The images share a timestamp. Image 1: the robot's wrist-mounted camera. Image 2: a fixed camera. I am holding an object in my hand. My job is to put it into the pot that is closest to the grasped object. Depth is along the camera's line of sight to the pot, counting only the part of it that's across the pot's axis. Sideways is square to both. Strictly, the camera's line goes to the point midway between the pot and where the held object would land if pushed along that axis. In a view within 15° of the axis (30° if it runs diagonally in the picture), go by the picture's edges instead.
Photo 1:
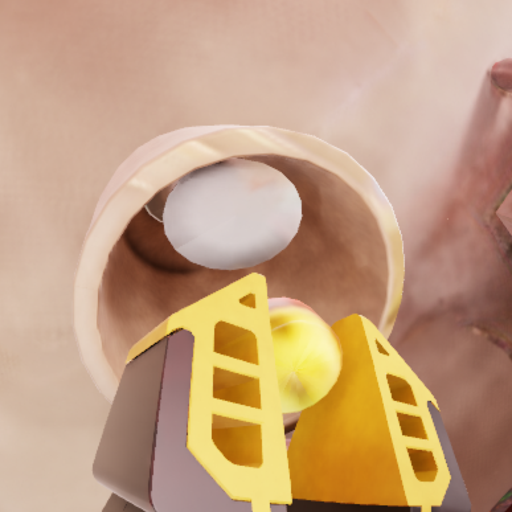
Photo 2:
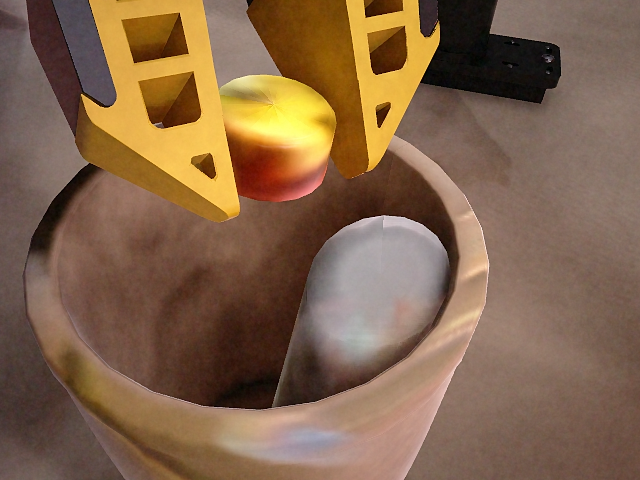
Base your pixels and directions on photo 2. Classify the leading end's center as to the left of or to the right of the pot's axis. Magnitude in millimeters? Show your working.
Leading end at [266, 161], pot at [262, 227]
Gap along the axis ≈ 23.3 mm
Pushed straight in, it lands at [269, 225]
Its miss has a component of 7.4 px to the right
Scale that way ≈ 3.51 px/mm
Offset = 7.4 / 3.51 = 2.1 mm
Answer: right, 2.1 mm
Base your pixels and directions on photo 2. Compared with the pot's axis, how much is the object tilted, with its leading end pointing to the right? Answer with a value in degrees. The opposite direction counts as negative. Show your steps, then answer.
Leading end at [266, 161]
10 mm back along its center line: [270, 129]
If it were straight, that would be at [265, 129]
The difference has a component of 5.4 px to the right
At about 4.1 px/mm, that's 5.4 / 4.1 = 1.3 mm
Its rear end leans asin(1.3 / 10) = 7° that way, so its leading end points to the left
Answer: -7
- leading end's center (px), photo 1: [276, 345]
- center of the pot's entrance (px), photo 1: [258, 314]
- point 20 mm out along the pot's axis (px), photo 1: [278, 342]
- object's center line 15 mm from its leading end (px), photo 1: [291, 367]
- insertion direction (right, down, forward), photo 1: [-0.40, -0.34, 0.85]
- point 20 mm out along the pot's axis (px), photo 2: [259, 173]
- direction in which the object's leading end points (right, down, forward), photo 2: [-0.16, 0.70, 0.70]
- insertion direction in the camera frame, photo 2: [-0.03, 0.69, 0.72]
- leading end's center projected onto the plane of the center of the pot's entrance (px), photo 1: [253, 312]
